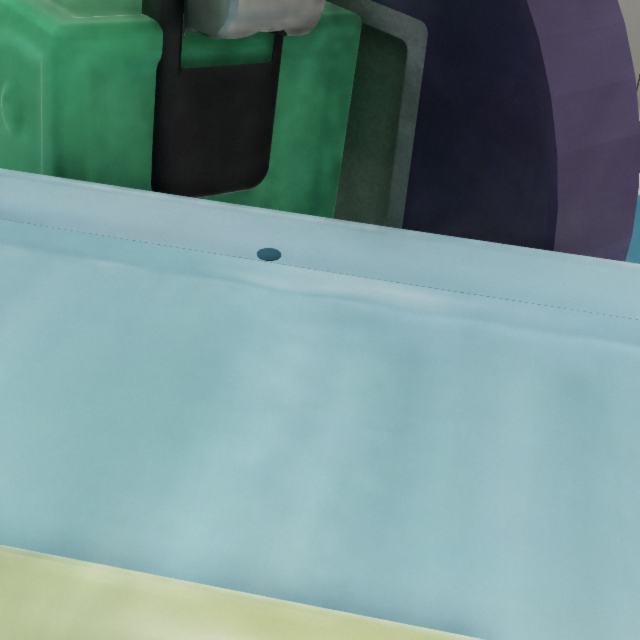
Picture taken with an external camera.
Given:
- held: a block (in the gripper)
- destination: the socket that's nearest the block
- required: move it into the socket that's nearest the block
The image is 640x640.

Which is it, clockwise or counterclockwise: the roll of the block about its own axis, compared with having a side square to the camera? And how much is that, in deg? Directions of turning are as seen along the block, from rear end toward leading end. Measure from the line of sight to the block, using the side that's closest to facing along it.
Clockwise, 22.6°
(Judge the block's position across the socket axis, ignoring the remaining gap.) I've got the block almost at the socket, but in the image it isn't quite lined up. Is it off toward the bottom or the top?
top
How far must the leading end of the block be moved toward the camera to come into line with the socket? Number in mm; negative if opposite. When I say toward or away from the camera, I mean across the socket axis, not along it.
3.3
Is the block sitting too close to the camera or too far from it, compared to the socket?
Too far
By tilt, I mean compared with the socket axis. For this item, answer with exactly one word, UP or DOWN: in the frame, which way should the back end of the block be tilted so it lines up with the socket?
DOWN
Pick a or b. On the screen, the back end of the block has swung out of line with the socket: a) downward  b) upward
b
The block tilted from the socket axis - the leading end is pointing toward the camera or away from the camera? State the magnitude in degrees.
Away, 0.7°
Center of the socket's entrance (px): (294,143)
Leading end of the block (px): (259,119)
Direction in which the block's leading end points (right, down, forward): [0.79, -0.21, 0.57]
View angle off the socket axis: 55.2°
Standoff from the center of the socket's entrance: 4.6 mm
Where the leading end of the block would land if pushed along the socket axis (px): (278,115)
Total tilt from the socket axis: 3.9°
